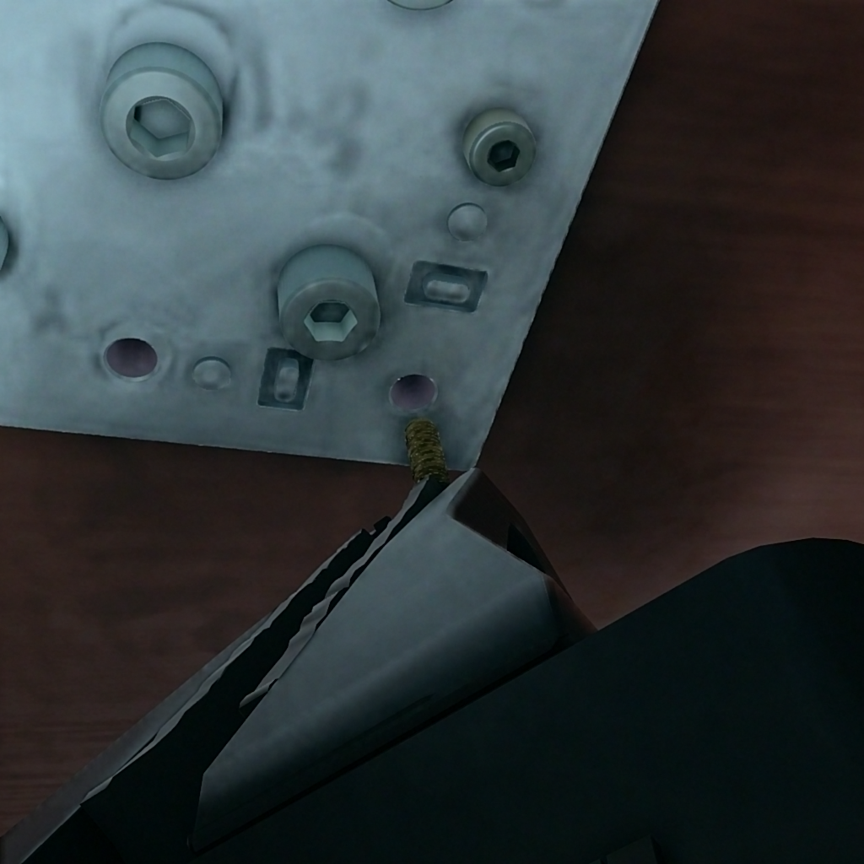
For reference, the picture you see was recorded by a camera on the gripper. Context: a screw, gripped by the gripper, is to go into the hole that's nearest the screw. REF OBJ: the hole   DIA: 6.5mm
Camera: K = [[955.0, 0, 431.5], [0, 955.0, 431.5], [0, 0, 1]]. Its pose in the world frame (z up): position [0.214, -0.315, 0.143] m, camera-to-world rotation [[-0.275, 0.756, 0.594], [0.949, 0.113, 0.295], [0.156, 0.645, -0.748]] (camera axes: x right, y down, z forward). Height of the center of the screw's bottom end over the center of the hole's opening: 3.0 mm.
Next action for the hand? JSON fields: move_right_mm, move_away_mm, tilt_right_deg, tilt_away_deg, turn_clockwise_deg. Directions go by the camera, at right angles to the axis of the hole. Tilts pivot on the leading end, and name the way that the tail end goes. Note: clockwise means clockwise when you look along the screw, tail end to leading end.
{"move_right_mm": 0.1, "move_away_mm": -4.0, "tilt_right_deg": 0, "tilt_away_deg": 1, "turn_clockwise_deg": 0}
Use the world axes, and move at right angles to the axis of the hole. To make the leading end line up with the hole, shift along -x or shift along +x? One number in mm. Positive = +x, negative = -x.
-3.6
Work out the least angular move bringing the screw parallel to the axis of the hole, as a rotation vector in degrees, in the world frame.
[-1, 1, 0]
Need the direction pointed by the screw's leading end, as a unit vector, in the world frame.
[0.01, 0.01, -1.00]
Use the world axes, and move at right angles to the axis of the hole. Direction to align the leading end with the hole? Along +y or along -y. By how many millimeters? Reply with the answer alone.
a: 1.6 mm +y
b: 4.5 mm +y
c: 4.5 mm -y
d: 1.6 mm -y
d
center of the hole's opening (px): [413, 393]
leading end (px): [420, 426]
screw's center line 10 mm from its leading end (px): [430, 472]
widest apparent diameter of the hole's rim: 45 px
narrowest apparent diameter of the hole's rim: 35 px
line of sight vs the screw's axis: 40.2°
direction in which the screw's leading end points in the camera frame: [-0.15, -0.63, 0.76]
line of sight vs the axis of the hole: 39.1°
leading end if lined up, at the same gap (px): [416, 406]
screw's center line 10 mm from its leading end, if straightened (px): [430, 473]
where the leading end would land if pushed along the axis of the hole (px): [417, 414]
